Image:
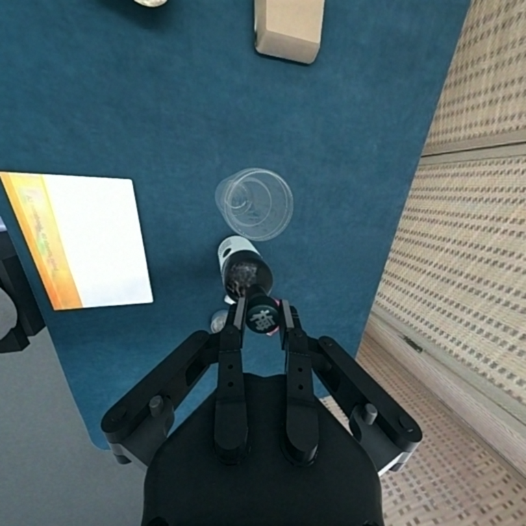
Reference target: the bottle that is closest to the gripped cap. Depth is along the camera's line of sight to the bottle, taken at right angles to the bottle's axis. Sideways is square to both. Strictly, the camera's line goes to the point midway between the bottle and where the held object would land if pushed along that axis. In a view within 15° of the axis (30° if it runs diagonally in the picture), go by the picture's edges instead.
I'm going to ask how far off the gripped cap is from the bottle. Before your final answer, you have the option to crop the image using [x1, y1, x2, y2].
[220, 260, 320, 360]
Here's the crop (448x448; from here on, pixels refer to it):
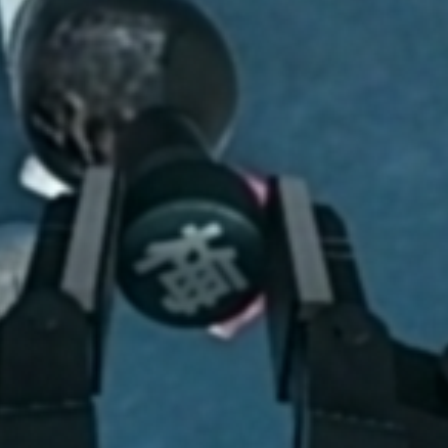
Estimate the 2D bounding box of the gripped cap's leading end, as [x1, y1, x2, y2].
[118, 157, 265, 281]
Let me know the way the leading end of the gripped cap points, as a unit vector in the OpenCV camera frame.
[-0.01, -0.36, 0.93]
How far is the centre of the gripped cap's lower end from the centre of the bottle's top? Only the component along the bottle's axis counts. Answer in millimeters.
28.0 mm
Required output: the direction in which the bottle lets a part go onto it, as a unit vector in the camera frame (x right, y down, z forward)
[-0.27, -0.36, 0.90]
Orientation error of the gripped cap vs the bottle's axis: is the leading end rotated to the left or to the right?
Right
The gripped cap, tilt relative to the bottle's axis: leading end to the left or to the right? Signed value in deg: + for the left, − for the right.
-14
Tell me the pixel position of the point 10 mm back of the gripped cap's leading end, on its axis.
[192, 252]
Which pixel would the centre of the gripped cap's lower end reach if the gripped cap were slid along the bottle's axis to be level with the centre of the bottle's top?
[159, 151]
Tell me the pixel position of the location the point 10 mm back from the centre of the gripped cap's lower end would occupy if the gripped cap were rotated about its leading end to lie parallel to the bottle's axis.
[205, 251]
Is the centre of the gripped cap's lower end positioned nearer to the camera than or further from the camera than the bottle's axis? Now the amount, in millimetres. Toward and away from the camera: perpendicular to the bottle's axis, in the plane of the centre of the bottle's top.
Nearer, 11.5 mm
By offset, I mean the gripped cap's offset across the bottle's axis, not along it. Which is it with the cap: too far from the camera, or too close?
Too close to the camera, 11.5 mm.
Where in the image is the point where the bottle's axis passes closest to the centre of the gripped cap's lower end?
[206, 263]
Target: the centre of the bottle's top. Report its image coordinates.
[173, 190]
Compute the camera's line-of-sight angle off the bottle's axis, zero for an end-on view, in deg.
36 degrees
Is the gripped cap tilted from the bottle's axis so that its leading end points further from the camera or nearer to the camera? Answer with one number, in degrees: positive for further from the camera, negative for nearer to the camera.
6
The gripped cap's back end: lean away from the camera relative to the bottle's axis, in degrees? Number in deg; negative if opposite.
-6
